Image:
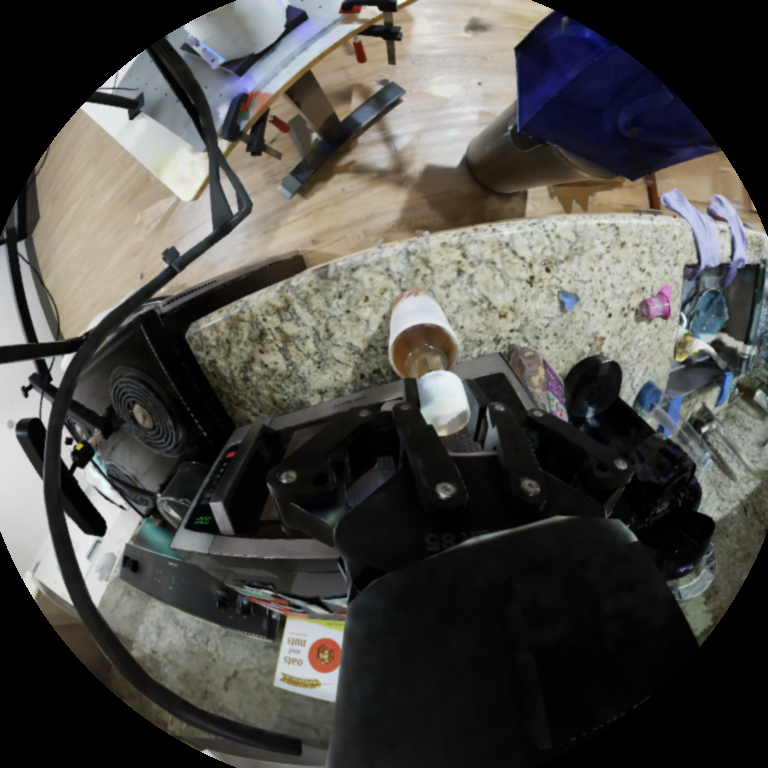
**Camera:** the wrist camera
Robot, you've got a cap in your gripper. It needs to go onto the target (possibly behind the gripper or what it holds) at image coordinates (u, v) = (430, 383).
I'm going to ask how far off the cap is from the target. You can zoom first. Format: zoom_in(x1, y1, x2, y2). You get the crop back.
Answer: zoom_in(320, 290, 500, 470)
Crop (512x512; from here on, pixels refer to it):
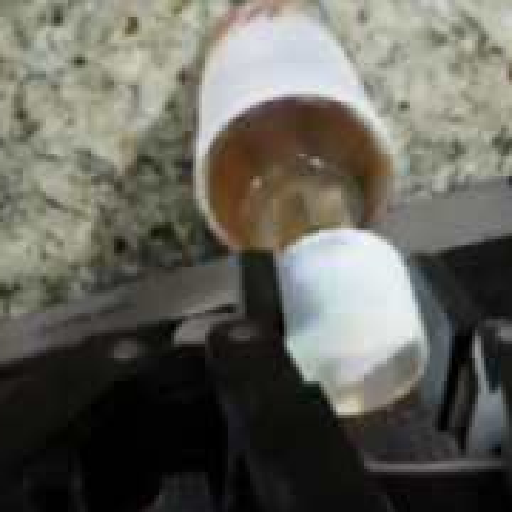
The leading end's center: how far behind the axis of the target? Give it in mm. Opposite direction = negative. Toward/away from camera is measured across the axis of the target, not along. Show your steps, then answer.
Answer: Leading end at (336, 285), target at (313, 264)
Gap along the axis ≈ 36.9 mm
Pushed straight on, it lands at (317, 206)
Its miss has a component of 56.1 px toward the viewer
Scale that way ≈ 3.39 px/mm
Offset = 56.1 / 3.39 = 16.5 mm
Final answer: -16.5
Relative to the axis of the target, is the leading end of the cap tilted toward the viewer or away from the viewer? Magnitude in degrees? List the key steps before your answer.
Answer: Leading end at (336, 285)
20 mm back along its center line: (347, 354)
If it were straight, that would be at (349, 342)
The difference has a component of 11.6 px away from the viewer
At about 4.09 px/mm, that's 11.6 / 4.09 = 2.8 mm
Its back end leans asin(2.8 / 20) = 8° that way, so its leading end points toward the viewer
Final answer: 8° toward
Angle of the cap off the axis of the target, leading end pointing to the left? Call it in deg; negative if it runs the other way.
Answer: -2
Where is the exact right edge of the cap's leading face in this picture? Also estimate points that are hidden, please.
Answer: (407, 272)
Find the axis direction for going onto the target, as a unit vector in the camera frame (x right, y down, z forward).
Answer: [0.03, -0.52, 0.85]
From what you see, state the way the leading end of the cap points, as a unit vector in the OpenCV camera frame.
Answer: [0.04, -0.64, 0.77]
